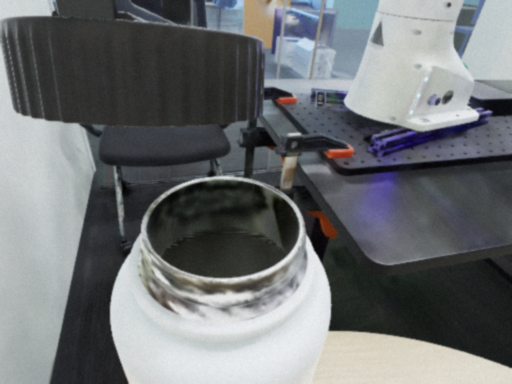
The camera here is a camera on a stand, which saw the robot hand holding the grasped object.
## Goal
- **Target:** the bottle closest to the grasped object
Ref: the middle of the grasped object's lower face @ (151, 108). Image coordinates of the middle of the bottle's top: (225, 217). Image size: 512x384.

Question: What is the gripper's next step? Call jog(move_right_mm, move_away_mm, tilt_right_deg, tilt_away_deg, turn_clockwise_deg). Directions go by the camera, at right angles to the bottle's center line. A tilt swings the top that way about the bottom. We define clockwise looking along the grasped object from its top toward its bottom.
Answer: jog(21.6, -11.9, -2, -14, 0)
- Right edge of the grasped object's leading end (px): (260, 111)
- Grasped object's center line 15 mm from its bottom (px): (148, 55)
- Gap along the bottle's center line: 36 mm
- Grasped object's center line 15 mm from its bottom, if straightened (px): (145, 56)
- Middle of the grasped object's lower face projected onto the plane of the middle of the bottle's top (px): (163, 202)
